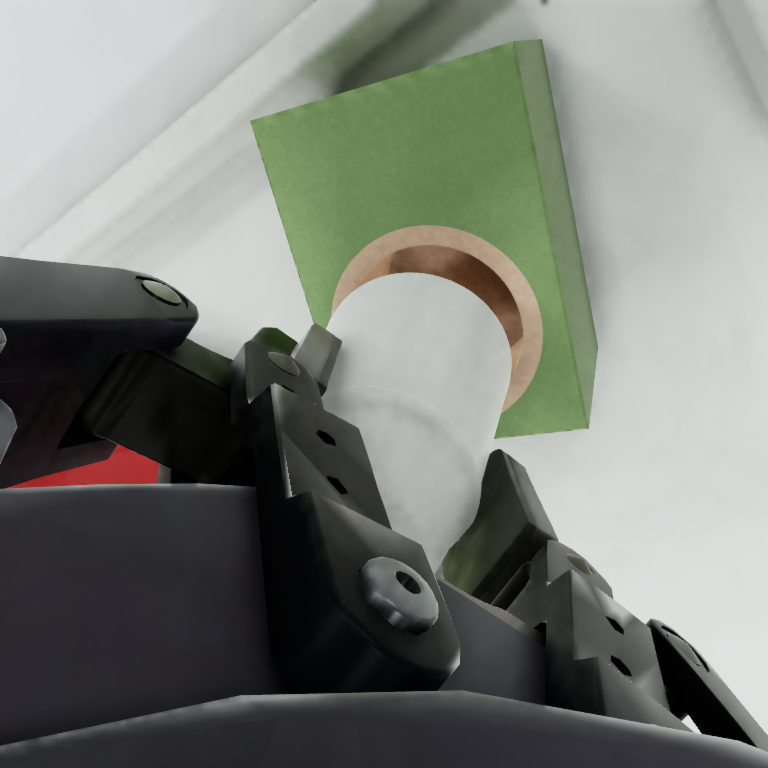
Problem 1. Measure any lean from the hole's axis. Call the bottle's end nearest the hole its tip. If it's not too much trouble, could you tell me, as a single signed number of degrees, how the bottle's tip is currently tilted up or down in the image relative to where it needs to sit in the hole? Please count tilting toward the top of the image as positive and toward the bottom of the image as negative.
+5°
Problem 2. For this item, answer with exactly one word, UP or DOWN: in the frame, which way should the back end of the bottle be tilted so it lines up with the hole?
UP
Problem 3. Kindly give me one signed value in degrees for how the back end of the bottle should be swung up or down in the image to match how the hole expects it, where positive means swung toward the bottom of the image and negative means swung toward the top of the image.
-5°
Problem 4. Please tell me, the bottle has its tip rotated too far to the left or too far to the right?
Too far to the left.
